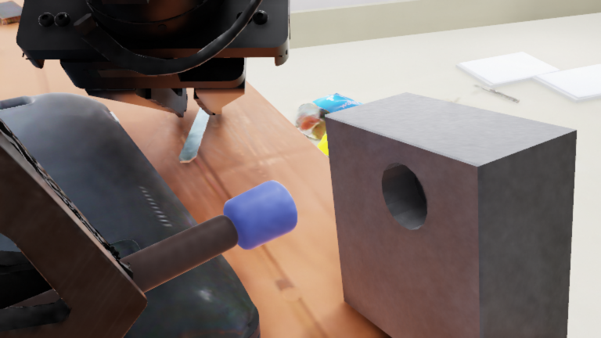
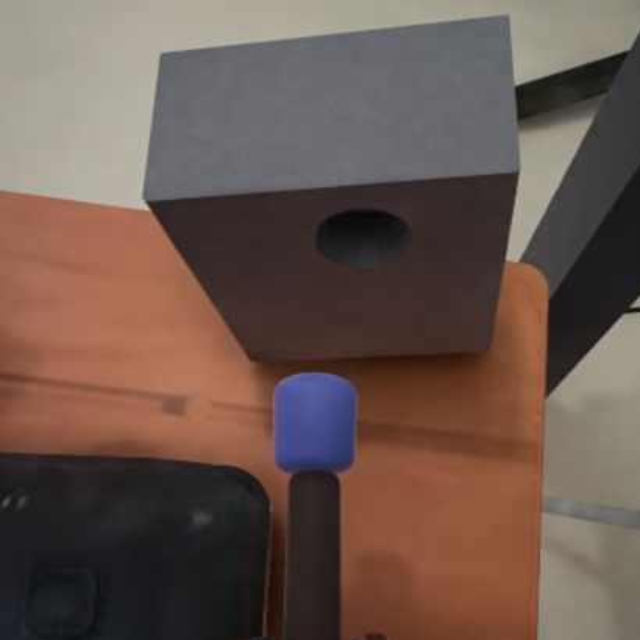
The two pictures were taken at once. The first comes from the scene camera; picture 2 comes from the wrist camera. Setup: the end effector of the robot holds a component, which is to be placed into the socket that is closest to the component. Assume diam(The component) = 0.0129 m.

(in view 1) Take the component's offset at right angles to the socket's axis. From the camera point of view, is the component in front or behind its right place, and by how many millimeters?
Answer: Behind, 3.3 mm
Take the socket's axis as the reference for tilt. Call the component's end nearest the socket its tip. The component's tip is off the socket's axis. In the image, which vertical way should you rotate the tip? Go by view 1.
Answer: Down
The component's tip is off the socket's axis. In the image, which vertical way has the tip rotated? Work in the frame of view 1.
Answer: Up
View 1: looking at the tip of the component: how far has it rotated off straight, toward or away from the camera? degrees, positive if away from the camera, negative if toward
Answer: -3.5°
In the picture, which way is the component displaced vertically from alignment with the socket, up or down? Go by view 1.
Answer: Up
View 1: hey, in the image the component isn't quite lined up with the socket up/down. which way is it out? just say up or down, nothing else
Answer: up
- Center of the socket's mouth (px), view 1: (403, 196)
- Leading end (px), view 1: (287, 202)
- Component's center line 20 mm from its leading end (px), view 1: (211, 238)
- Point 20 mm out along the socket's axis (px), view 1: (337, 221)
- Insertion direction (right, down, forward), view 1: [0.86, -0.27, 0.44]
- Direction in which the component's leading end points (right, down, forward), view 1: [0.84, -0.38, 0.39]
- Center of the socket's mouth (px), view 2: (363, 240)
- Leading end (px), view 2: (315, 380)
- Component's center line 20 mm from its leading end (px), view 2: (314, 507)
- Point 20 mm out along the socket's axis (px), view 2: (362, 342)
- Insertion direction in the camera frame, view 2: [0.01, -0.96, 0.29]
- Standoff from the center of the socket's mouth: 28.9 mm
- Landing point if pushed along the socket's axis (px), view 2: (320, 223)
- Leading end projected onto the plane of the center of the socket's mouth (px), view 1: (385, 168)
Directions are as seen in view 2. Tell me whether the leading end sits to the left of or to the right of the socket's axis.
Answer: Left
